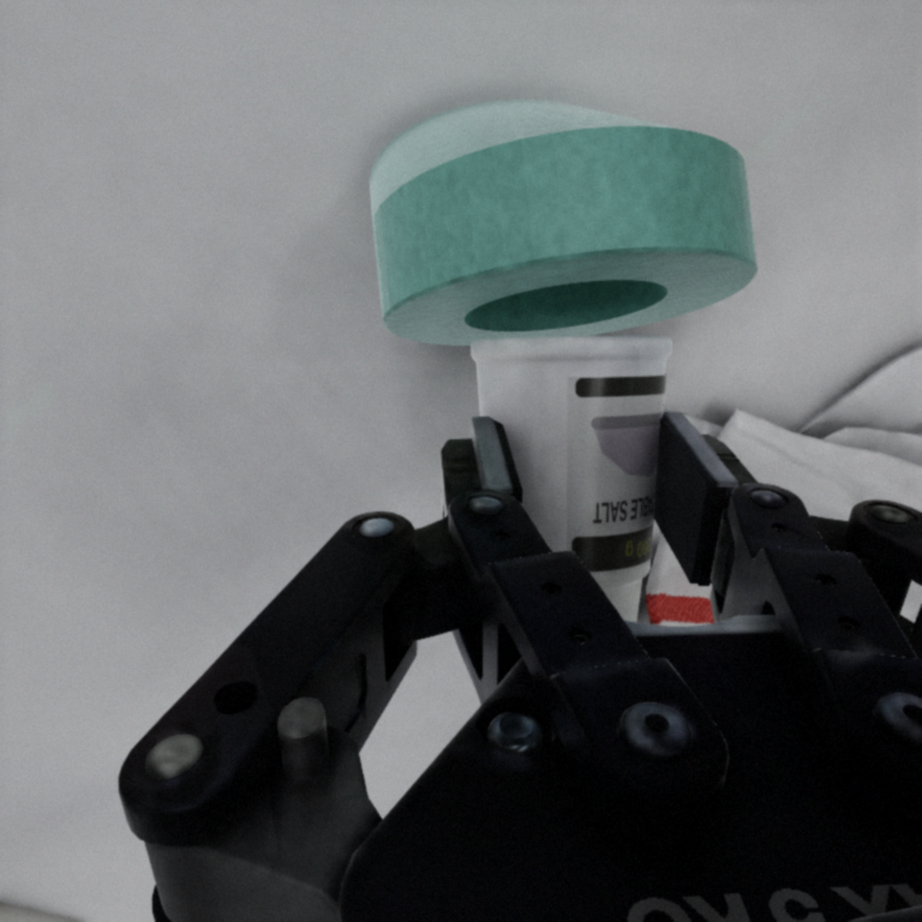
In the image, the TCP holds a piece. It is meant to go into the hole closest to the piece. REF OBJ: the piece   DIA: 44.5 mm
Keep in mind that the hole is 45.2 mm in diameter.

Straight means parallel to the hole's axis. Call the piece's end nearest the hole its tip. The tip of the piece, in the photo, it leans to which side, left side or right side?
right

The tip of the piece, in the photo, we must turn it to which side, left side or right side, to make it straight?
left

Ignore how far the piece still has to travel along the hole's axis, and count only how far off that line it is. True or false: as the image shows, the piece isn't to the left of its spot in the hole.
True

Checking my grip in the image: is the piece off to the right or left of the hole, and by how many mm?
Right, 0.6 mm

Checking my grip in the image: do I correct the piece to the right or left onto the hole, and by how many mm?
Left, 0.6 mm

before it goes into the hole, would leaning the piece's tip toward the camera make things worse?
yes

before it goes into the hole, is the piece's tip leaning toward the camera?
yes
